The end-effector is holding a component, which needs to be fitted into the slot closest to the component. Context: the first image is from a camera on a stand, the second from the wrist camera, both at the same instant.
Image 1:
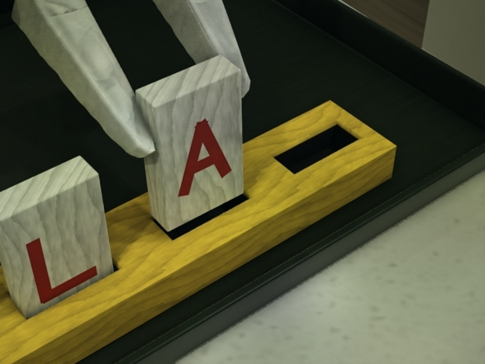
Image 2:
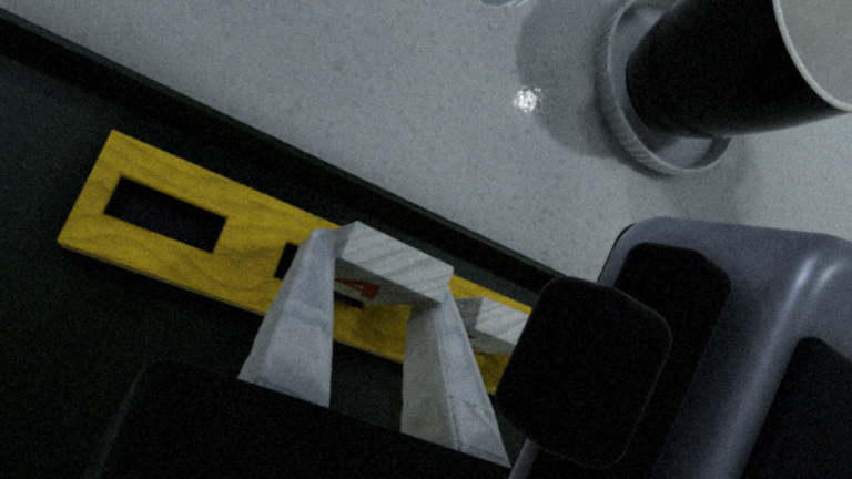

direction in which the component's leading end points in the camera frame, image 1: [0.02, 0.74, 0.67]
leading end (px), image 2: [336, 273]
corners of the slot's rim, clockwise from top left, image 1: [150, 218], [228, 177], [251, 197], [172, 240]
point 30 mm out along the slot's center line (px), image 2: [353, 270]
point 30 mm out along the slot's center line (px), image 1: [198, 145]
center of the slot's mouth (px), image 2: [325, 276]
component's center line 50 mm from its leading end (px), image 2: [392, 264]
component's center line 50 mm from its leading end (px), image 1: [189, 93]
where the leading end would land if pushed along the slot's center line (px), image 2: [333, 274]
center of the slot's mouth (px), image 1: [201, 207]

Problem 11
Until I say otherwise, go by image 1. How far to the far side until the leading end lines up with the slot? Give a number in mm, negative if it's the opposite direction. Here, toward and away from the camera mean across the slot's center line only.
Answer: 2.7

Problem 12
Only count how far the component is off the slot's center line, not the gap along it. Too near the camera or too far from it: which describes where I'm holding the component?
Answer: Too near the camera.
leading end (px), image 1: [198, 204]
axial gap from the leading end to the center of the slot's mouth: 4.3 mm

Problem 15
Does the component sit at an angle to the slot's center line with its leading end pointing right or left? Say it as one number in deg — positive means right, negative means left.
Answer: 1
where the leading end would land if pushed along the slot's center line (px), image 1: [198, 212]

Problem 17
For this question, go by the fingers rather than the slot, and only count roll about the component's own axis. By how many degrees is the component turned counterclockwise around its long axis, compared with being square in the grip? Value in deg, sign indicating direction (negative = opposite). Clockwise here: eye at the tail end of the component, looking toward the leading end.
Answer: 0
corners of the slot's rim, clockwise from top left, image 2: [286, 240], [374, 275], [362, 310], [272, 277]

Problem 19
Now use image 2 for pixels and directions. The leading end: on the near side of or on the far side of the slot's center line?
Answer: far side

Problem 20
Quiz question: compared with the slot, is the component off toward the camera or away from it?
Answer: Away from it
